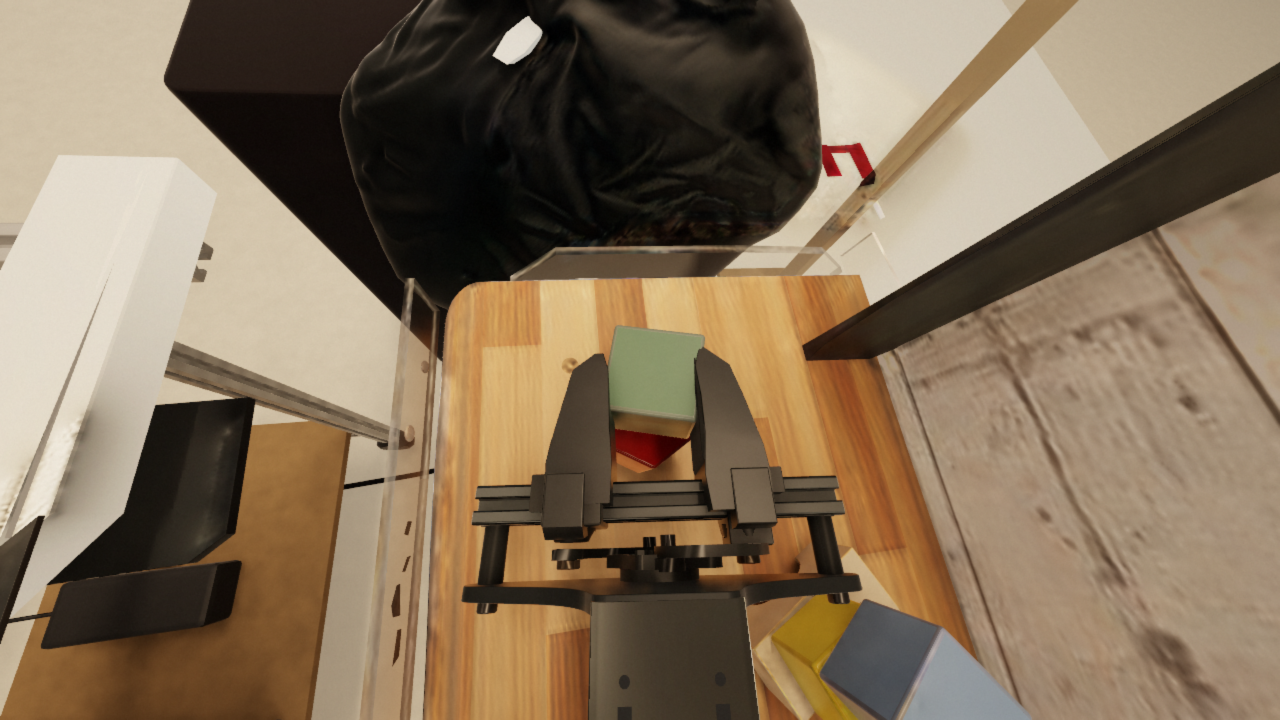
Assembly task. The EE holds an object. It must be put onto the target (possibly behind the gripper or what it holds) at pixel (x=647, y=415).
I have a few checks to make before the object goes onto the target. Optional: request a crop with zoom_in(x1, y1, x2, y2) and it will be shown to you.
zoom_in(560, 270, 780, 490)
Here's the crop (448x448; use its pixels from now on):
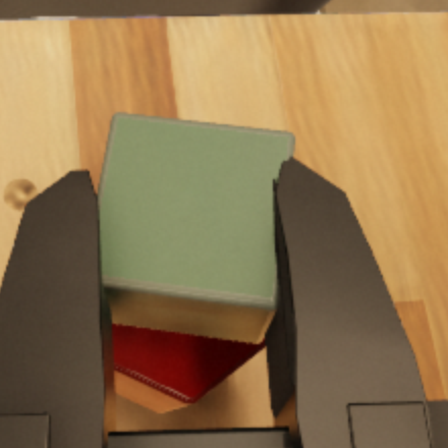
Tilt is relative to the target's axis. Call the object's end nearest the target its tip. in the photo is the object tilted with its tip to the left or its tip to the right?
right
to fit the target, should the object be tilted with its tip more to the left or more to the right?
left
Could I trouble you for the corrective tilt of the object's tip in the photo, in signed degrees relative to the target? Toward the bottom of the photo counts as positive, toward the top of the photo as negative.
-1.9°
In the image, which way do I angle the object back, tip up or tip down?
Tip up
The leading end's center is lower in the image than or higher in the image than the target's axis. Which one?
higher
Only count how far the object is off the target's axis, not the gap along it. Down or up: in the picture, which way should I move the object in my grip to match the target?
down
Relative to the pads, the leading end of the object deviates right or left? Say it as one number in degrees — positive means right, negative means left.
1.9
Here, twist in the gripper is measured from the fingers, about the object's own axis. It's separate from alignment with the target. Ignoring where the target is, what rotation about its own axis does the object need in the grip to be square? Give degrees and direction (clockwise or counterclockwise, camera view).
10.1° counterclockwise
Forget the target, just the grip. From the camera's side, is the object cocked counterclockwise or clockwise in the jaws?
clockwise
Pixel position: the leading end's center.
[190, 256]
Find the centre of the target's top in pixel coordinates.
[177, 296]
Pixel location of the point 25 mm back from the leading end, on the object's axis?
[188, 210]
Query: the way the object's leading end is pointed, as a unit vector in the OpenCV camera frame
[0.04, 0.38, 0.92]
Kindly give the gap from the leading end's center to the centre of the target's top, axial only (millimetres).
18.2 mm
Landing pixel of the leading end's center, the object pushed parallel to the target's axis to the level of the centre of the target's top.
[175, 279]
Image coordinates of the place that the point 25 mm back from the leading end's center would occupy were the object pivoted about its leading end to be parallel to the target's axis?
[217, 215]
